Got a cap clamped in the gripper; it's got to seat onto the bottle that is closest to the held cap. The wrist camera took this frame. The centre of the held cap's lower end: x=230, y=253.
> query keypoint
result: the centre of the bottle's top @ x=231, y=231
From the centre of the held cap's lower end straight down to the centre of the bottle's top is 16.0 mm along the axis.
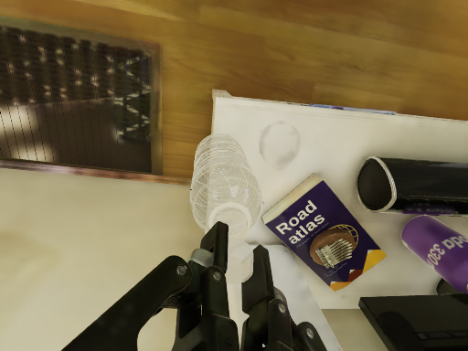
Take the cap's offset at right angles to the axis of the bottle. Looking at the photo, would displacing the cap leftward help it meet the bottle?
No
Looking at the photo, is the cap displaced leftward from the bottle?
Yes
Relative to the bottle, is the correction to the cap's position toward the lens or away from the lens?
Toward the lens
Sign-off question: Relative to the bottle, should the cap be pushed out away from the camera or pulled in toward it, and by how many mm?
In toward the camera, 5.4 mm
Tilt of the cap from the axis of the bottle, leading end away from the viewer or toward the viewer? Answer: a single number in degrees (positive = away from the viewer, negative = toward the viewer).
-11
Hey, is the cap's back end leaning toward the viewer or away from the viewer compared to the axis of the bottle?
away
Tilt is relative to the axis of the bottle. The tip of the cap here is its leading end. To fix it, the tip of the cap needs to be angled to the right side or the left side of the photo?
It needs to be angled to the left side.
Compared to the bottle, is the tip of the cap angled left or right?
Right.
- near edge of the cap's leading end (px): x=227, y=237
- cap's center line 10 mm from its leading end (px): x=229, y=266
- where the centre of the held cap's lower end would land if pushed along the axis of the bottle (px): x=228, y=238
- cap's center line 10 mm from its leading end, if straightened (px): x=232, y=263
